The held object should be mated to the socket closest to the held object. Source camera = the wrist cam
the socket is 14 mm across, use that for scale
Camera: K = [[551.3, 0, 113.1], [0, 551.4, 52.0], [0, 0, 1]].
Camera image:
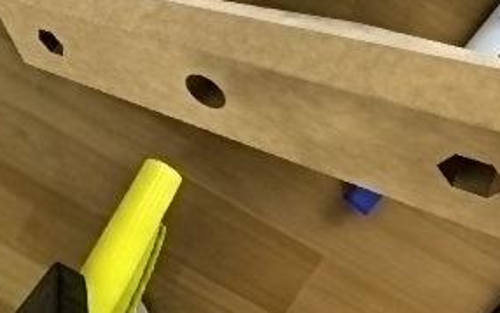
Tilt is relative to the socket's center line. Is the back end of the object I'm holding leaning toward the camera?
No.

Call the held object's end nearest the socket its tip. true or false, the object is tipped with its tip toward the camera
true

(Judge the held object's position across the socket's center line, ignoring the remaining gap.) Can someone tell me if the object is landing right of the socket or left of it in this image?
It's landing right of it.

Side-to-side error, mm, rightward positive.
4.1 mm

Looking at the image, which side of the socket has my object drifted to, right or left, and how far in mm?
Right, 4.1 mm

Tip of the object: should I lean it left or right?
Right.

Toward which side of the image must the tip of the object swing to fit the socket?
Right

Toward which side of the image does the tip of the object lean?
Left

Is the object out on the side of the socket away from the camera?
No

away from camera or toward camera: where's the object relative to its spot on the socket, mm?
toward camera, 6.5 mm

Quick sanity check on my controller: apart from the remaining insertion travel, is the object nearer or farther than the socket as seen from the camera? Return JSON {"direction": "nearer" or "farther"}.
{"direction": "nearer"}
